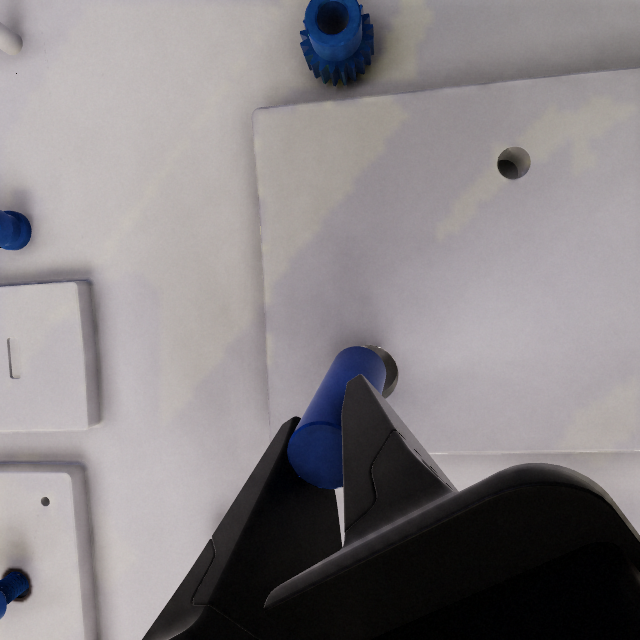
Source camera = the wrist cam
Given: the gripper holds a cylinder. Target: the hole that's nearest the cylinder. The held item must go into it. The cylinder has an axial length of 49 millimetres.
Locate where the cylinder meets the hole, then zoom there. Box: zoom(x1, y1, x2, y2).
zoom(270, 300, 440, 470)
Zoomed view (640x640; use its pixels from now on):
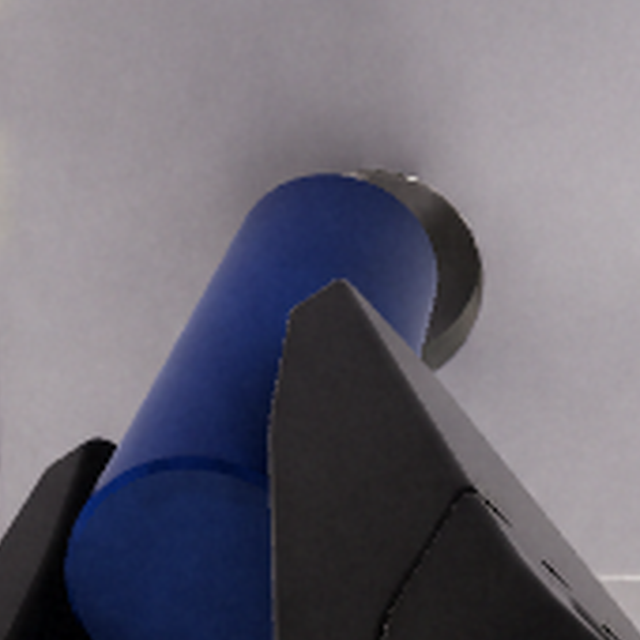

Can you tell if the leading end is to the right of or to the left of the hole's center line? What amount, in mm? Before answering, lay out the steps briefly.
Leading end at (335, 266), hole at (371, 281)
Gap along the axis ≈ 2.4 mm
Pushed straight in, it lands at (337, 261)
Its miss has a component of 34.4 px left
Scale that way ≈ 12.63 px/mm
Offset = 34.4 / 12.63 = 2.7 mm
Final answer: Left, 2.7 mm

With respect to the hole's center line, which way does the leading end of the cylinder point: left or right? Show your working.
Leading end at (335, 266)
30 mm back along its center line: (268, 435)
If it were straight, that would be at (304, 341)
The difference has a component of 37.2 px left
At about 15.84 px/mm, that's 37.2 / 15.84 = 2.3 mm
Its rear end leans asin(2.3 / 30) = 4° that way, so its leading end points right
Final answer: Right

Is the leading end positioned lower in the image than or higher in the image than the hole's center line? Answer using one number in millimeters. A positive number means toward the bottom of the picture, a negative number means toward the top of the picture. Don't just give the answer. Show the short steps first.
Leading end at (335, 266), hole at (371, 281)
Gap along the axis ≈ 2.4 mm
Pushed straight in, it lands at (337, 261)
Its miss has a component of 18.5 px toward the top of the picture
Scale that way ≈ 12.5 px/mm
Offset = 18.5 / 12.5 = 1.5 mm
Final answer: -1.5

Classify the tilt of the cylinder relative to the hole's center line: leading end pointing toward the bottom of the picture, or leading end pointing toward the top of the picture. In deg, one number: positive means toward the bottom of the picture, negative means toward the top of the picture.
-12

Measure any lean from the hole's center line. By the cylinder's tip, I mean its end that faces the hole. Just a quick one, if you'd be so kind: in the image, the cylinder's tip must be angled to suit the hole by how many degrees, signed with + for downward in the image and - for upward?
+12°
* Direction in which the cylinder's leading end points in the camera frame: [0.22, -0.26, 0.94]
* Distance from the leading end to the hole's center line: 3.1 mm
